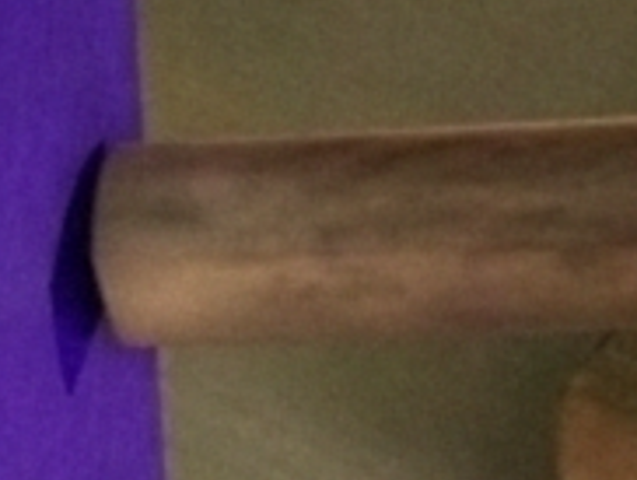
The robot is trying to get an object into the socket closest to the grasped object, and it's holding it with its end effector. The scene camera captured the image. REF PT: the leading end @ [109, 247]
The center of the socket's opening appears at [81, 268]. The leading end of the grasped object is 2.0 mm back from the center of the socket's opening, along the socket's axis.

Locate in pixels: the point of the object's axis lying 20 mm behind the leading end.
[368, 239]
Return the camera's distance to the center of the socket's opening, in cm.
68.0 cm
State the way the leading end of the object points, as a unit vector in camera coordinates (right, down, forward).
[-0.98, 0.02, 0.21]
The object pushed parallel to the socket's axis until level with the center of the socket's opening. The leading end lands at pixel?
[84, 243]
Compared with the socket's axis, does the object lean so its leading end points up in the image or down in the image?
down
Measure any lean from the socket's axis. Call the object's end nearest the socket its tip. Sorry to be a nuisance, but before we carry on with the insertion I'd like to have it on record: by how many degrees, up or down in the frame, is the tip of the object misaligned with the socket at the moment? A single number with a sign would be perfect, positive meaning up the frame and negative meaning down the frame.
-9°
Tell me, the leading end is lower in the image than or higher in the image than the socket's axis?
higher
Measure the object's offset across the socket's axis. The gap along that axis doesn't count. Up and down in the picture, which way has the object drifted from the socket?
Up
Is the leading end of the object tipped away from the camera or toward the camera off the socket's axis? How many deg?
away, 1 deg
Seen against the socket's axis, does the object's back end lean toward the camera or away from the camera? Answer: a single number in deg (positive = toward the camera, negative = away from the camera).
1
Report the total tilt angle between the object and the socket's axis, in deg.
9 deg
